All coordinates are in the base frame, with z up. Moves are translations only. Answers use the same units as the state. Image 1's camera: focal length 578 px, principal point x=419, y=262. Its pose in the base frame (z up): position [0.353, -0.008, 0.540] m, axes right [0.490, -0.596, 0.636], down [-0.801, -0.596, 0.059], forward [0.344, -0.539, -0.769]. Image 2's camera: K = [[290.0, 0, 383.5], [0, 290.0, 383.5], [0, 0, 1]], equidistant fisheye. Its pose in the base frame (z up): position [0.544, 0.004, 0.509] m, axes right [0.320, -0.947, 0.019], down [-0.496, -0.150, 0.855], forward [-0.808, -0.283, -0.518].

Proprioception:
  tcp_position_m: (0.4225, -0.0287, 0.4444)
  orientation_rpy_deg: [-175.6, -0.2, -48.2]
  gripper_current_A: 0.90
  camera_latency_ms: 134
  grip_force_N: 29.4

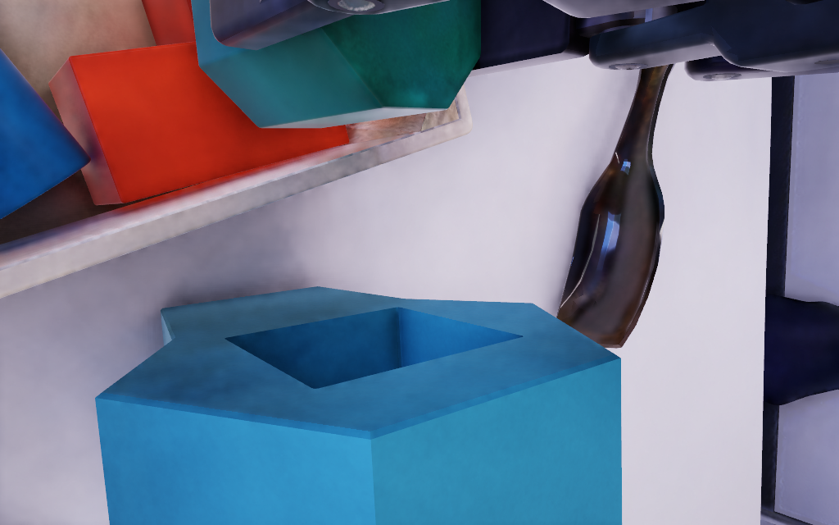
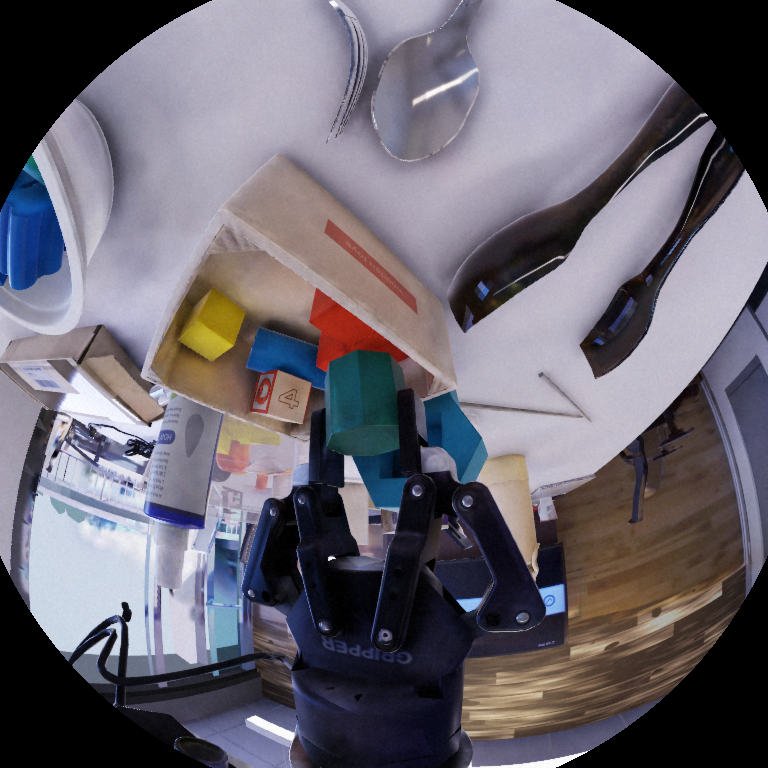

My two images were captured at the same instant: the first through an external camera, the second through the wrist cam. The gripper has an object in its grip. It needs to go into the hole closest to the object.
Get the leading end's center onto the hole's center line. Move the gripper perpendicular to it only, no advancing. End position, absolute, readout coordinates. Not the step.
(0.4225, -0.0287, 0.4470)
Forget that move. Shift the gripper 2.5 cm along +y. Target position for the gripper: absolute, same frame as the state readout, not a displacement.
(0.4225, -0.0037, 0.4444)
